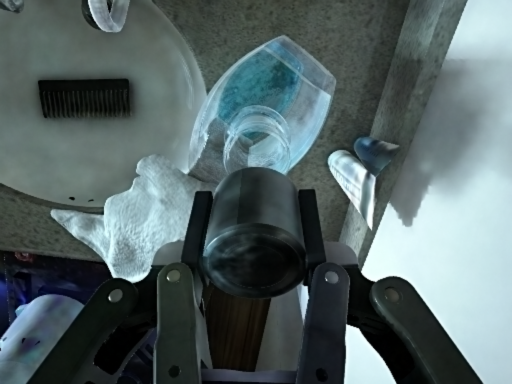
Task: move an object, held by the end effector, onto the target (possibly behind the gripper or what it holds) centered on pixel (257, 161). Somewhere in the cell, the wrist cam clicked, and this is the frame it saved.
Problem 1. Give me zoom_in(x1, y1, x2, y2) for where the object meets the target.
zoom_in(180, 50, 440, 310)
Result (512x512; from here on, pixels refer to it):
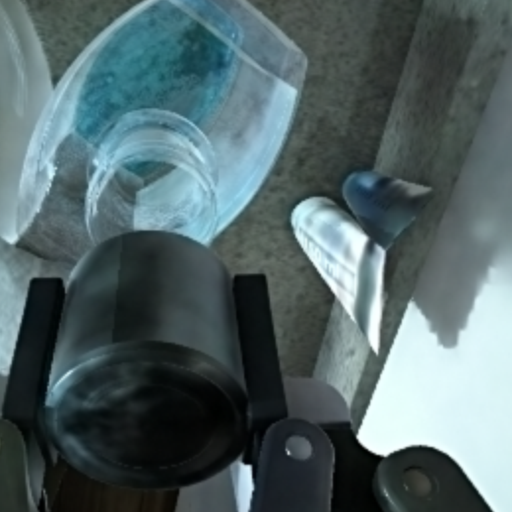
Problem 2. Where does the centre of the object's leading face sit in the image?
(151, 301)
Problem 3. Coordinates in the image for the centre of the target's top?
(152, 219)
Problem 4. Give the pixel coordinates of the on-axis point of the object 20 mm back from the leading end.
(149, 354)
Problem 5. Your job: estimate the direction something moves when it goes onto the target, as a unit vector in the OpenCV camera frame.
[0.01, -0.44, 0.90]
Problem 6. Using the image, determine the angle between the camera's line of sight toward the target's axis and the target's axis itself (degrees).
20
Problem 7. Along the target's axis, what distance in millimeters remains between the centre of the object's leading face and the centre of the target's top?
14 mm
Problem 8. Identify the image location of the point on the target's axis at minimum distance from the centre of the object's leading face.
(152, 238)
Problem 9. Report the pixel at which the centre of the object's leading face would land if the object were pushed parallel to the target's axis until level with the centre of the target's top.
(151, 277)
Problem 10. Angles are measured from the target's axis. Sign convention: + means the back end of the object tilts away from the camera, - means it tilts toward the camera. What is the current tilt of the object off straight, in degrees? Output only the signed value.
+8
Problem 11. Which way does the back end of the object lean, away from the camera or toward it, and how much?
Away from the camera, 8 degrees.
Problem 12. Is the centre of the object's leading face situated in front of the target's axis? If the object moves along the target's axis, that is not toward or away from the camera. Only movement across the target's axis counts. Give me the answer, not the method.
No
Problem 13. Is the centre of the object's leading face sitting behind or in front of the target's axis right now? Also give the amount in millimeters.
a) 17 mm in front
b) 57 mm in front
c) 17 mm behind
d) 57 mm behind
c
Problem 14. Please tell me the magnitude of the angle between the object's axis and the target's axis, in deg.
8
